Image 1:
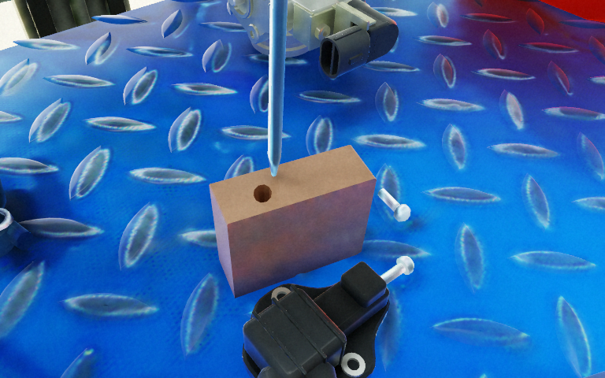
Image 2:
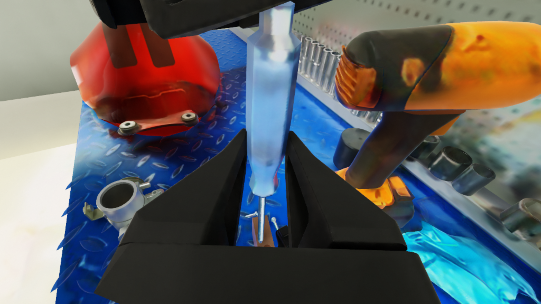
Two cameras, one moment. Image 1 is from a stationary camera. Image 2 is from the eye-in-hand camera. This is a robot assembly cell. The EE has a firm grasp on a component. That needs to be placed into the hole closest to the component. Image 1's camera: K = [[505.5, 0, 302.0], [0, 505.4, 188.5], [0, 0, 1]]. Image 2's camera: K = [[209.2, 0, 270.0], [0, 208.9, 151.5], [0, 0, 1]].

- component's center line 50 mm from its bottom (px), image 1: [273, 28]
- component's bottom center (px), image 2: [260, 242]
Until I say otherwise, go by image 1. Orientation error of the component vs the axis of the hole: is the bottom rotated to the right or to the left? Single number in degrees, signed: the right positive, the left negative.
0
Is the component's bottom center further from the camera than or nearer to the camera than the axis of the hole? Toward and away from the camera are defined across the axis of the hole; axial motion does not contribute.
further
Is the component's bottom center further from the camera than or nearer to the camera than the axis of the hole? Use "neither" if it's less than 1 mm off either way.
further
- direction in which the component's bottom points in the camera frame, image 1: [-0.04, 0.69, 0.73]
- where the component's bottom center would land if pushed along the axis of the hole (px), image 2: [260, 242]
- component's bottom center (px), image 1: [274, 174]
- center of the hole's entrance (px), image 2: [267, 247]
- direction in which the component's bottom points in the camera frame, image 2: [-0.06, 0.71, 0.70]
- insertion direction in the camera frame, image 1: [-0.04, 0.68, 0.73]
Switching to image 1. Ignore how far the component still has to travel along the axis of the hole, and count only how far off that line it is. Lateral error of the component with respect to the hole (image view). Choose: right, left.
Right
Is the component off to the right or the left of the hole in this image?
The right
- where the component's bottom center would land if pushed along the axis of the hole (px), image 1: [274, 174]
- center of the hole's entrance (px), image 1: [262, 193]
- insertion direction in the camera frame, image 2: [-0.07, 0.71, 0.70]
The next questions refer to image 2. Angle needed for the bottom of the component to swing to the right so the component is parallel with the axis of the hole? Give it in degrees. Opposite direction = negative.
0
